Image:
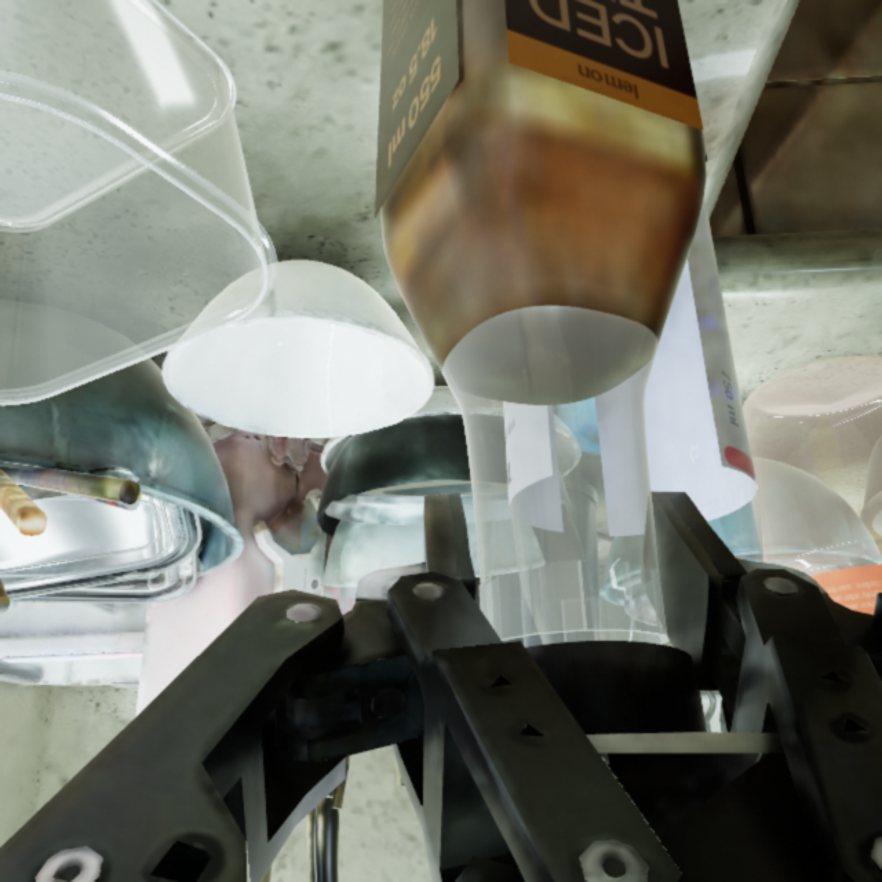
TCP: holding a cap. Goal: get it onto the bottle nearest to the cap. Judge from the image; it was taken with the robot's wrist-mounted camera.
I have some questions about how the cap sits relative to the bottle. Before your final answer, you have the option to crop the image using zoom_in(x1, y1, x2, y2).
zoom_in(420, 520, 770, 870)
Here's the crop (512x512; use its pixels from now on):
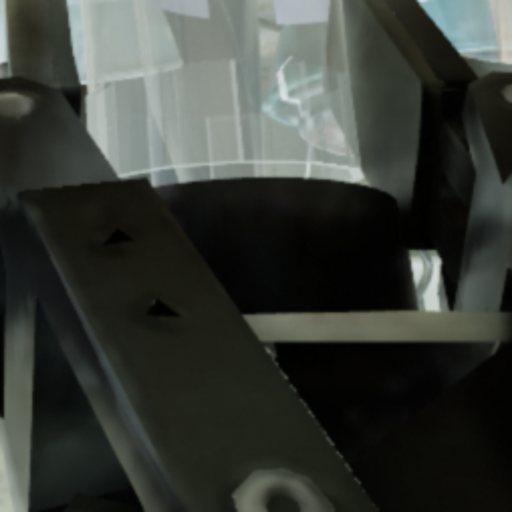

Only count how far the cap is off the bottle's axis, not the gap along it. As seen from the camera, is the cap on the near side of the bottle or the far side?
near

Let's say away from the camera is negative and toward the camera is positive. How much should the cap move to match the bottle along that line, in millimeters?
-10.8 mm

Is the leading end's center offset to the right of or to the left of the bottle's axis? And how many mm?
left, 0.3 mm

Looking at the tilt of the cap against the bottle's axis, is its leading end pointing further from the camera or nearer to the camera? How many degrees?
further, 6°

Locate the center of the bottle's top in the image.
(225, 183)

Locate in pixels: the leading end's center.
(226, 220)

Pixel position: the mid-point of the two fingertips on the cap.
(190, 26)

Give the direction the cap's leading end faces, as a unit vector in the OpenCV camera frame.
[-0.03, -0.88, 0.47]

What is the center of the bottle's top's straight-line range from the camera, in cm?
16.7 cm

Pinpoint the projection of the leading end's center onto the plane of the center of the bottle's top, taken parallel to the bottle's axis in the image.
(222, 170)

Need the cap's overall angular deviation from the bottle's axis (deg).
6°
